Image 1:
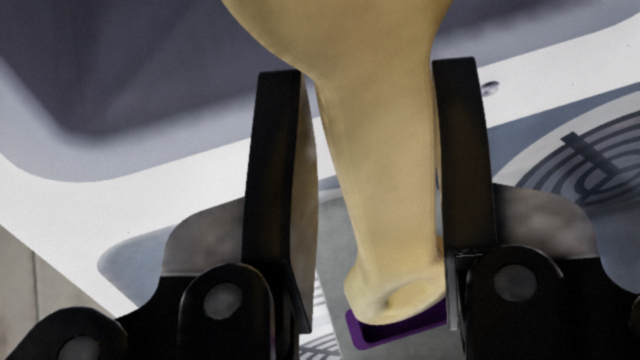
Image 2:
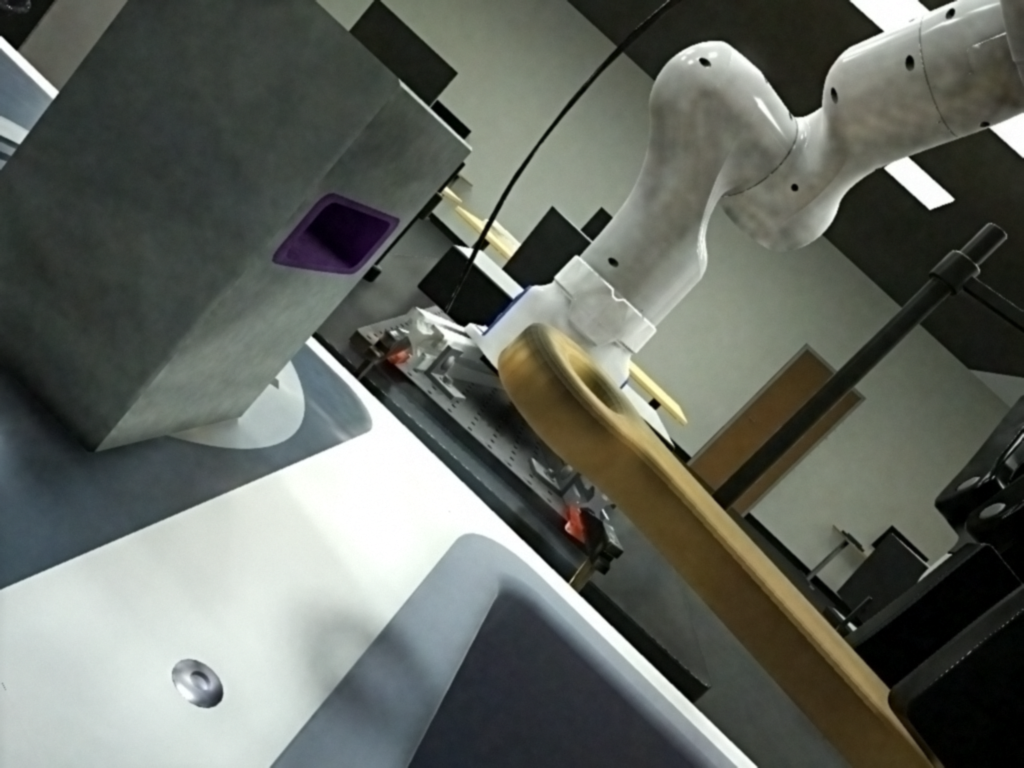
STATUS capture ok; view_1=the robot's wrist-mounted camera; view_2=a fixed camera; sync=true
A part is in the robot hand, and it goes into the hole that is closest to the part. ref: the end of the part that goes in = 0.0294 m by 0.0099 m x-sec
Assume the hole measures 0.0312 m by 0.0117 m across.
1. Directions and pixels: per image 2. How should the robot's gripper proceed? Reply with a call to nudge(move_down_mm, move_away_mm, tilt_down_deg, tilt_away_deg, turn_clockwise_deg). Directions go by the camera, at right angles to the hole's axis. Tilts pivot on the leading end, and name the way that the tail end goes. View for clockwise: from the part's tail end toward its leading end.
nudge(8.3, -0.7, -5, 0, 6)
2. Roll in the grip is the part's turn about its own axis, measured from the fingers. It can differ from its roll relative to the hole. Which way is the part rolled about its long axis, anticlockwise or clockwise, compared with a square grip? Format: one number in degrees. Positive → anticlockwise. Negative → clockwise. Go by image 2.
+20.8
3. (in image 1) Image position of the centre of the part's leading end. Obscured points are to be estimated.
(405, 303)
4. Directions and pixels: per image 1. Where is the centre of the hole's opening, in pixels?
(407, 312)
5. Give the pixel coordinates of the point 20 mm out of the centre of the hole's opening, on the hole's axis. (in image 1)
(405, 290)
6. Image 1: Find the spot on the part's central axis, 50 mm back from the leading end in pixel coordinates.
(391, 207)
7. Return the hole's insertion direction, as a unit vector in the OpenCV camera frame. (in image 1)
[0.14, 0.47, 0.87]
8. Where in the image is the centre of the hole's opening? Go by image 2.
(342, 239)
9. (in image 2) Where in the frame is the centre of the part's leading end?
(516, 336)
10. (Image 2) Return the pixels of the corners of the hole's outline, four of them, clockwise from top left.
(330, 200), (393, 223), (352, 270), (280, 258)
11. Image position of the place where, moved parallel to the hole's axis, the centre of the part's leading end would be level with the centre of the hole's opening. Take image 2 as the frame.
(377, 204)
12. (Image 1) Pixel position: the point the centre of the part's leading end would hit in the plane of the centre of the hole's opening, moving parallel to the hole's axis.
(409, 338)
